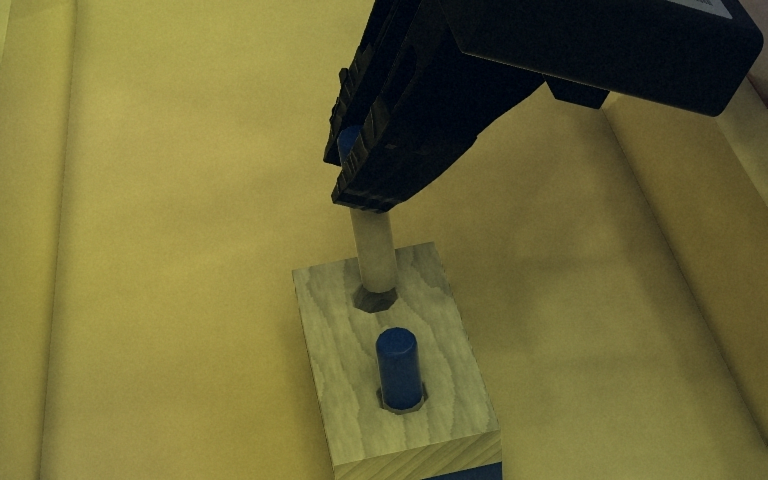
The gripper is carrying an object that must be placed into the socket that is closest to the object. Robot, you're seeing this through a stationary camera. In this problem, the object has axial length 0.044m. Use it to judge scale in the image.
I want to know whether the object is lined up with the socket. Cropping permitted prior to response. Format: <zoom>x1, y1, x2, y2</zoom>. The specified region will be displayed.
<zoom>310, 160, 480, 330</zoom>
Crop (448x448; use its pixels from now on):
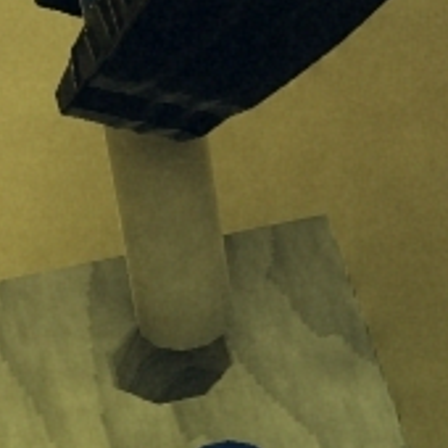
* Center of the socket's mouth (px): [169, 357]
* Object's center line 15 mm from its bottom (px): [165, 196]
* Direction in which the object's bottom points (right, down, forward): [0.11, 0.73, 0.67]
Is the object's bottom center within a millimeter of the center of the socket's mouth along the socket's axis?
Yes
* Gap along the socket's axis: 0 mm
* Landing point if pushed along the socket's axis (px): [185, 320]
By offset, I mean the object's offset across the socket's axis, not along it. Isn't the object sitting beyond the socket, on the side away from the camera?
Yes
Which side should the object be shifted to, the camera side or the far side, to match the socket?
The camera side, 5 mm.
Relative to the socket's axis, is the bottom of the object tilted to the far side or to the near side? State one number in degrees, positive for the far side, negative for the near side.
1
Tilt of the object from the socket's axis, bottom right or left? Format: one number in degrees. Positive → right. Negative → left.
1
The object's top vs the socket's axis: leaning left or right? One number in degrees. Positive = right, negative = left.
-1
